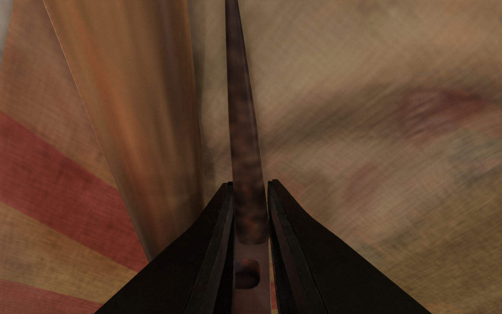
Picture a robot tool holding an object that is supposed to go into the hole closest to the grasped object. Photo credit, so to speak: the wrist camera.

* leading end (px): x=253, y=233
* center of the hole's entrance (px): x=243, y=273
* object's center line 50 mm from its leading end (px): x=244, y=135
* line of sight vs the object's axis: 48 degrees
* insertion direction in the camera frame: [0.07, 0.87, 0.48]
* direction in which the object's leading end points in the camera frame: [0.08, 0.92, 0.37]
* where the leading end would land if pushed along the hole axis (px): x=257, y=274
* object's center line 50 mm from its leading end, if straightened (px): x=244, y=141
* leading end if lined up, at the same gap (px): x=237, y=232
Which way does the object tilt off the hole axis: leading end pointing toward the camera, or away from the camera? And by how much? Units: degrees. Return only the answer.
toward, 7 degrees
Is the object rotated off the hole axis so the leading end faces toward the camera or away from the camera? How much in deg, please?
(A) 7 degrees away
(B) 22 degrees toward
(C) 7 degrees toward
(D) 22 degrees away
C
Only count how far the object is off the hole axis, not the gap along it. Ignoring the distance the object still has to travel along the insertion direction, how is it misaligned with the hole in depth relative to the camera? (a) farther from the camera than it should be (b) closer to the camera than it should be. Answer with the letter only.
b
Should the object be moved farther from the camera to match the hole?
Yes
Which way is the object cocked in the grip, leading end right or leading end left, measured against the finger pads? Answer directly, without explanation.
right
